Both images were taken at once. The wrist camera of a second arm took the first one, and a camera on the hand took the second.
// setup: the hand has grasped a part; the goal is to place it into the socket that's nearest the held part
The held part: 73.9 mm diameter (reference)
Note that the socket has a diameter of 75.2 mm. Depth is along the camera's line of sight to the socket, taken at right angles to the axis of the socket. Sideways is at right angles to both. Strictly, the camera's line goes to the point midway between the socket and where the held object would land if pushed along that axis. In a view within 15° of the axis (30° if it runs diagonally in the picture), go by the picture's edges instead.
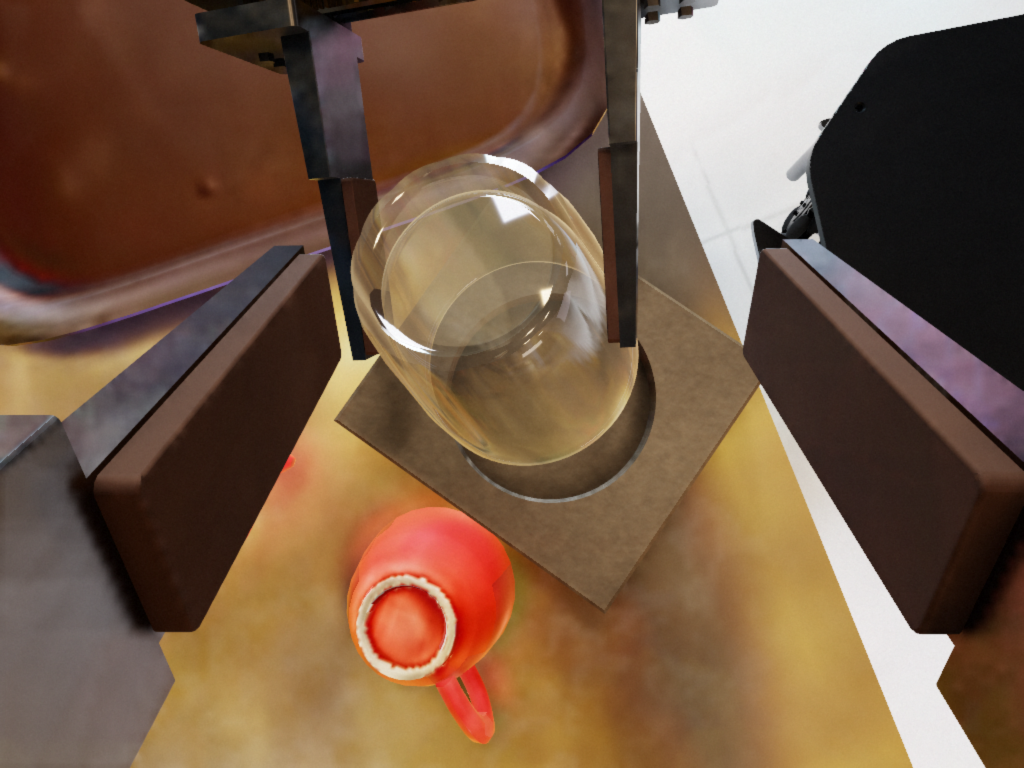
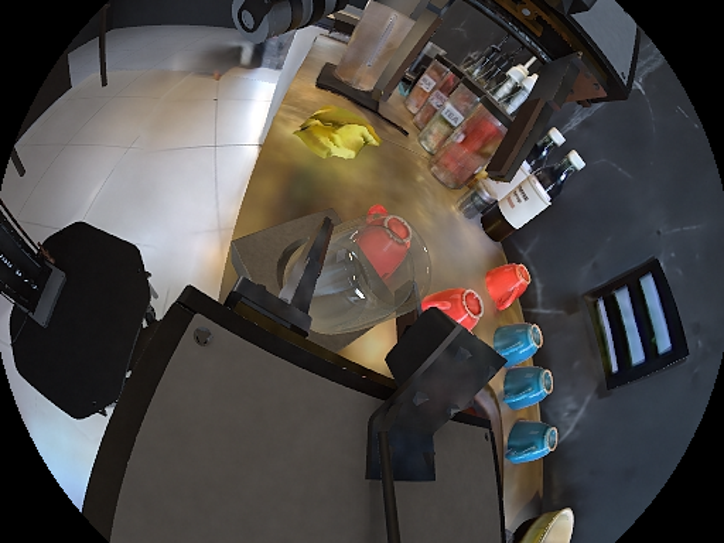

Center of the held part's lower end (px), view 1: (528, 357)
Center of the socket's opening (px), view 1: (550, 396)
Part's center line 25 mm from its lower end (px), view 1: (512, 334)
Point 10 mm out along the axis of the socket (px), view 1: (551, 394)
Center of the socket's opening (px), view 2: (321, 275)
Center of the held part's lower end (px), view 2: (329, 285)
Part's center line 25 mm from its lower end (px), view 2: (345, 279)
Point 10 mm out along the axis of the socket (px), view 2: (325, 269)
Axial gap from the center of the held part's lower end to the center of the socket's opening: 12.6 mm
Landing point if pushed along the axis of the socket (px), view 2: (324, 291)
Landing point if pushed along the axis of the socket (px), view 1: (528, 362)

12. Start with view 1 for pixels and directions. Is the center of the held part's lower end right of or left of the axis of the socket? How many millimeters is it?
7.8 mm left

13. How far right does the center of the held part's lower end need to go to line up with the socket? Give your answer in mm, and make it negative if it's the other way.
7.8

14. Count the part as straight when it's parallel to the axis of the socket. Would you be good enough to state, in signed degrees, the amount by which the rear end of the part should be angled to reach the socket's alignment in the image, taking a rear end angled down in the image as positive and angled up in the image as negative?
+10°

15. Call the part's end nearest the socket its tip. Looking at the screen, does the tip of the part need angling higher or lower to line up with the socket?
Higher

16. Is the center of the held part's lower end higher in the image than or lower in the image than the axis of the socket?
Higher
